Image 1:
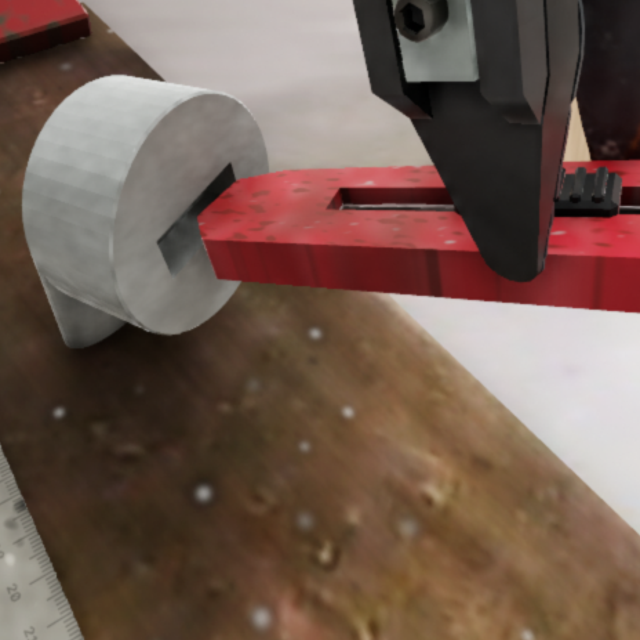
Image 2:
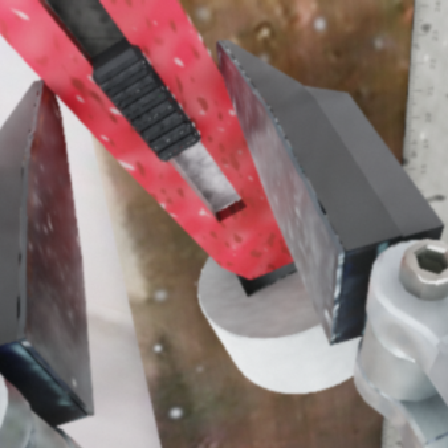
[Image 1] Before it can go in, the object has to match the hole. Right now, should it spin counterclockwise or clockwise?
counterclockwise
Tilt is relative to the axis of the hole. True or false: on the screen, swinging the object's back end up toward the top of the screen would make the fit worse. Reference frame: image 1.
True
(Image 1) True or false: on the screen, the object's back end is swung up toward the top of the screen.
True
